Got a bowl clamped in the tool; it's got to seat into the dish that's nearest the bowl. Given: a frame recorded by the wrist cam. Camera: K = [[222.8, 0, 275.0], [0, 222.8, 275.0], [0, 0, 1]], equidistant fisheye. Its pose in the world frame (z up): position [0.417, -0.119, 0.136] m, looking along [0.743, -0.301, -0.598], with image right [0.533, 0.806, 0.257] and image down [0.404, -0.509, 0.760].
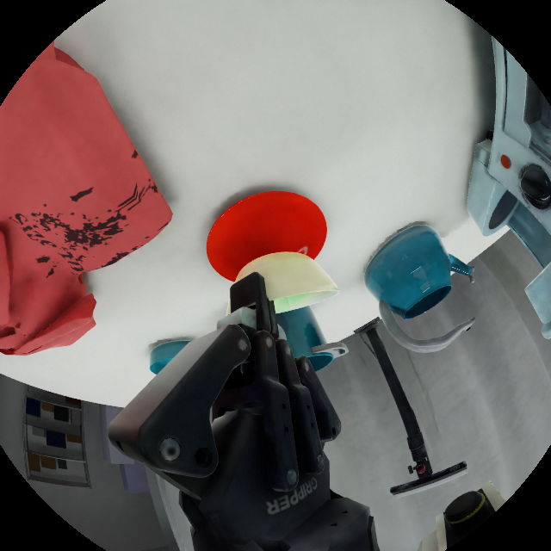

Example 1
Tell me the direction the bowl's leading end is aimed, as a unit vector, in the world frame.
[-0.30, 0.24, -0.92]
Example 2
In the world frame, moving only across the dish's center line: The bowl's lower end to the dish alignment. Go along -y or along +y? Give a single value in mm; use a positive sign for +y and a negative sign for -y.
-0.4
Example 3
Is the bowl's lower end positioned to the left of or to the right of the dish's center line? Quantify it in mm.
0.3 mm right
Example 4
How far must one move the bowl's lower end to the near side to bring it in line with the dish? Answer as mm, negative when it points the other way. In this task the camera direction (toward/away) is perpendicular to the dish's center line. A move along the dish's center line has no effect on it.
-0.3
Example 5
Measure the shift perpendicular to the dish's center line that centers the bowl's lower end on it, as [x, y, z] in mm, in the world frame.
[0.2, -0.4, 0.0]
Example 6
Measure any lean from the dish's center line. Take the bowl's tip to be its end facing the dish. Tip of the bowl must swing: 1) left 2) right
1
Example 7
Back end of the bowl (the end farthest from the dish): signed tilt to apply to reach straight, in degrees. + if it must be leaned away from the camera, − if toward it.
-22°
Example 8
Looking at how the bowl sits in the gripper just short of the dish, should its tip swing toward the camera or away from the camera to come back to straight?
Its tip should swing 22° away from the camera.
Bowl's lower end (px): (273, 260)
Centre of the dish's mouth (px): (267, 246)
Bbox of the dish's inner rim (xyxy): [213, 200, 317, 280]
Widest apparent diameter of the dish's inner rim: 107 px
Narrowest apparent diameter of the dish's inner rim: 77 px
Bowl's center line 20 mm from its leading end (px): (278, 285)
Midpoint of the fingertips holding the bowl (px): (250, 282)
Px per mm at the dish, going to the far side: 0.9
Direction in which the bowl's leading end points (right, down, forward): [-0.21, -0.94, 0.26]
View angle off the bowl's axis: 71 deg
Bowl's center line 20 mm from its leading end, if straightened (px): (280, 280)
